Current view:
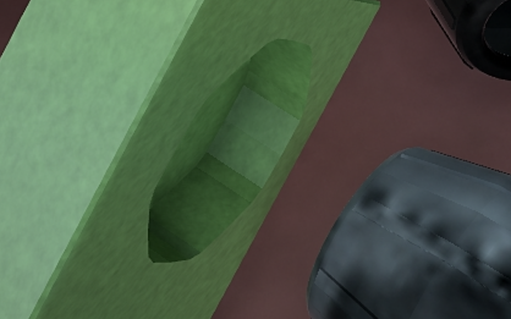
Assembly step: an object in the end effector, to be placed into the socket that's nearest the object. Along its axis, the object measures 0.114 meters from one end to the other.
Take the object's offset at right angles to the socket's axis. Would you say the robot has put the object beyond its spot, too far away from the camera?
Yes
